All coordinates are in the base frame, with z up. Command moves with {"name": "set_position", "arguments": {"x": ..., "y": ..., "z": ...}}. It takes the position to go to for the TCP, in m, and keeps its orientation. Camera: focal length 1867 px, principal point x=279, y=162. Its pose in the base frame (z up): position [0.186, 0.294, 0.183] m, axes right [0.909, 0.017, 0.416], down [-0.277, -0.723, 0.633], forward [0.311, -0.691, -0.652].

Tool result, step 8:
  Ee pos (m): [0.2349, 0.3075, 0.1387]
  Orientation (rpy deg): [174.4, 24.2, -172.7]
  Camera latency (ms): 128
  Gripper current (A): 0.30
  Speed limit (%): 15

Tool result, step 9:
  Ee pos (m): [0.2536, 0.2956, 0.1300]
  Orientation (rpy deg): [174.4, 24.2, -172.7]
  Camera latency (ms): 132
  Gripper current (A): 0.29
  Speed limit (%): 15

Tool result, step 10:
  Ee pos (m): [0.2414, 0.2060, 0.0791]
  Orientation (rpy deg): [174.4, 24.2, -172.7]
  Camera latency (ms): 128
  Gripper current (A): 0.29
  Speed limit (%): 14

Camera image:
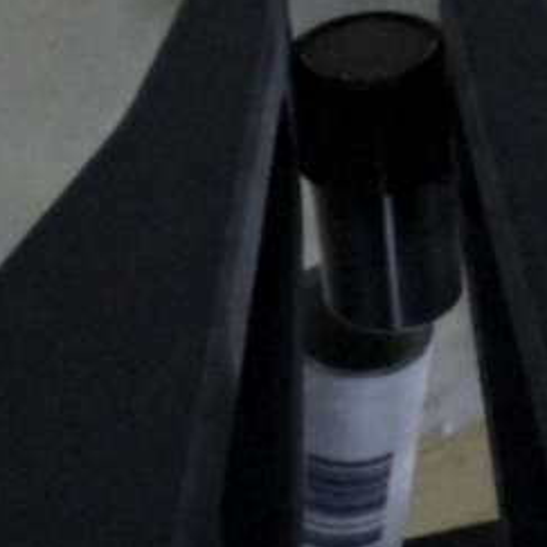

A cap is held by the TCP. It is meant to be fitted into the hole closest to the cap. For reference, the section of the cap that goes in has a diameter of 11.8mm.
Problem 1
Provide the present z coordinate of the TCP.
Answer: 0.0791

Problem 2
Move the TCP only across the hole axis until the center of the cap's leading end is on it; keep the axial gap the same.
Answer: {"name": "set_position", "arguments": {"x": 0.2394, "y": 0.2061, "z": 0.0762}}

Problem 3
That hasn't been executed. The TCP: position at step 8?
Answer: [0.2349, 0.3075, 0.1387]
